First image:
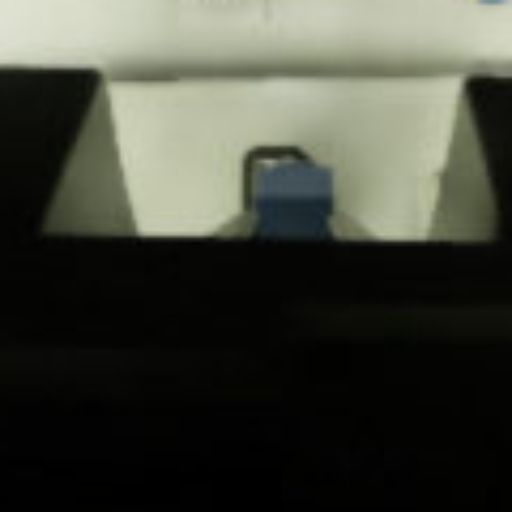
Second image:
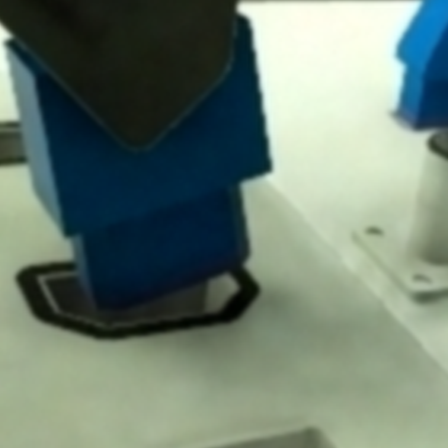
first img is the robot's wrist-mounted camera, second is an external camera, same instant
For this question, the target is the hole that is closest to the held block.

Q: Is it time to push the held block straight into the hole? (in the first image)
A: Not yet. Swing the held block's rear end 6° right and 14° toward the top of the picture, pivoting on its leading end. Move the held block 2 mm left and 2 mm toward the bottom of the picture. Then guide it straight in.
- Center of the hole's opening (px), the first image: (284, 216)
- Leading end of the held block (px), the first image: (295, 208)
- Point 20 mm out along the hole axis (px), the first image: (294, 226)
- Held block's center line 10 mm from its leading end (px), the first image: (294, 228)
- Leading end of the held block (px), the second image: (169, 273)
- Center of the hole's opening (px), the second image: (145, 291)
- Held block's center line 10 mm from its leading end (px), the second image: (154, 185)
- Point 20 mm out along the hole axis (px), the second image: (169, 112)
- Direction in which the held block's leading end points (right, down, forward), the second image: [0.09, 0.95, 0.30]
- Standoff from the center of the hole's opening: 3 mm
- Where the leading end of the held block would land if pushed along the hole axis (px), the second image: (165, 298)
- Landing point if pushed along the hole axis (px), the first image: (294, 207)
